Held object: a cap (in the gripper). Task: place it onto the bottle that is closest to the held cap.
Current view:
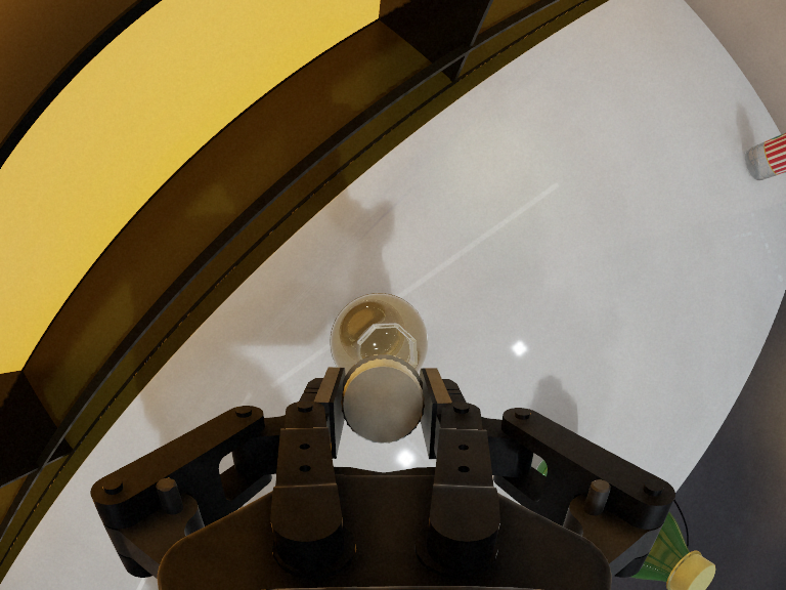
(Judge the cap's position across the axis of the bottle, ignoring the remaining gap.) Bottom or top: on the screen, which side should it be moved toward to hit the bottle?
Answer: top

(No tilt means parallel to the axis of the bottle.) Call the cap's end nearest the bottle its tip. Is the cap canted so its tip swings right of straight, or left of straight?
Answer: Right

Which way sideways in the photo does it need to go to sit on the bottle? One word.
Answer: right
